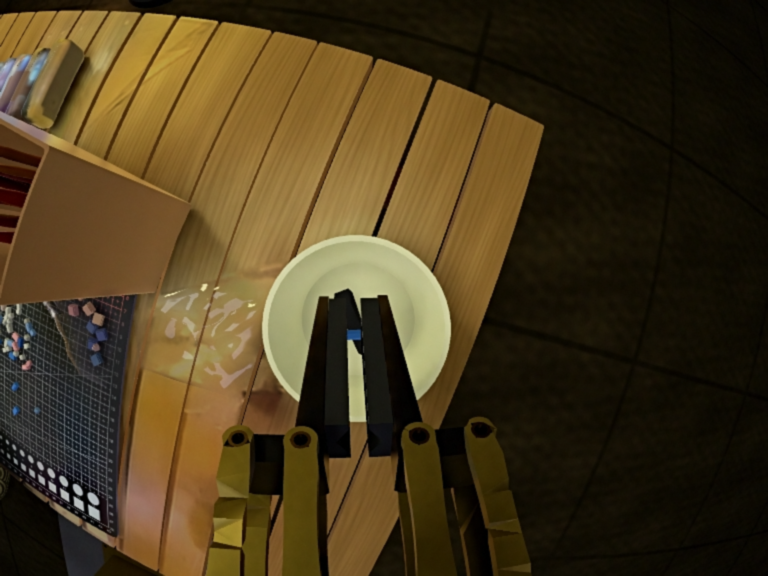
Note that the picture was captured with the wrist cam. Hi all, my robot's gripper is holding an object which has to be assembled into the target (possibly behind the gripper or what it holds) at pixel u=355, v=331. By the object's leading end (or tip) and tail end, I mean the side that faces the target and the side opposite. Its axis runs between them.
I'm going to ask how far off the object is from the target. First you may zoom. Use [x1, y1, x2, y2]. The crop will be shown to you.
[170, 150, 450, 430]
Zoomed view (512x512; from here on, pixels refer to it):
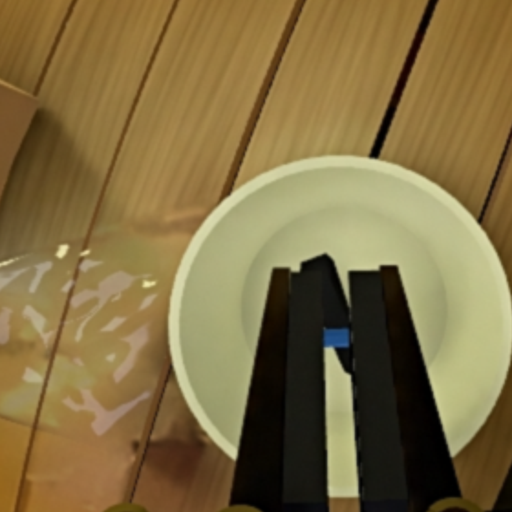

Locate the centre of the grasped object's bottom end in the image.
(336, 336)

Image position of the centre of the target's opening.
(340, 332)

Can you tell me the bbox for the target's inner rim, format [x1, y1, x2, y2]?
[179, 166, 502, 487]

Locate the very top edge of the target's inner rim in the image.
(339, 166)

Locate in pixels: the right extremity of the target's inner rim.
(503, 330)

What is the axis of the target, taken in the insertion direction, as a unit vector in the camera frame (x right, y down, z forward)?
[-0.05, -0.03, 1.00]

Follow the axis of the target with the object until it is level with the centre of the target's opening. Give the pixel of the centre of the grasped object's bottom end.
(337, 330)

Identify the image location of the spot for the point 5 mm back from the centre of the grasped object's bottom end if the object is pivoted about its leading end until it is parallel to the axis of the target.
(335, 339)
